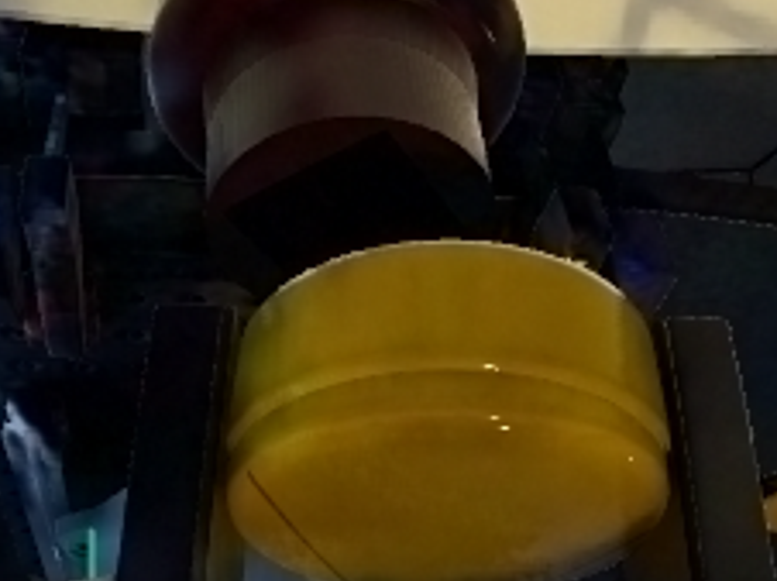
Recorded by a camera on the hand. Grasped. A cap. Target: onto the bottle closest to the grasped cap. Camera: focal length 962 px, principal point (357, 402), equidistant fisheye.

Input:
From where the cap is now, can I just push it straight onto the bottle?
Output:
No. Tilt the cap's tail end 6° to the right, pivoting on its leading end. Move the cap 8.0 mm to the left and 1.7 mm away from the viewer. Then slide it straight on.
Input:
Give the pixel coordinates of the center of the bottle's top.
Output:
(351, 225)
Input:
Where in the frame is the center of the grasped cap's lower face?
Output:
(446, 375)
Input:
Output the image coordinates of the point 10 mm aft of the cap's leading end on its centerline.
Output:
(447, 467)
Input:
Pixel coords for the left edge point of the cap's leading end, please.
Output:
(243, 379)
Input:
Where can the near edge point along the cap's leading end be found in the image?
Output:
(439, 239)
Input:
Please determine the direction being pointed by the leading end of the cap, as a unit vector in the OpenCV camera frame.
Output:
[0.04, -0.86, 0.51]
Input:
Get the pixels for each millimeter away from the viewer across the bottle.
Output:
6.0
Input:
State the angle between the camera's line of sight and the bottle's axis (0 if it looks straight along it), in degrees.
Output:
47
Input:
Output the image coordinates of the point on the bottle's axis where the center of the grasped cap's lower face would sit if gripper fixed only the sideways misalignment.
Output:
(365, 394)
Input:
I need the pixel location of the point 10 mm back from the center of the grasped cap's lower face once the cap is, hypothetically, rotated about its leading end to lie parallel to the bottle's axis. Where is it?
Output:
(459, 466)
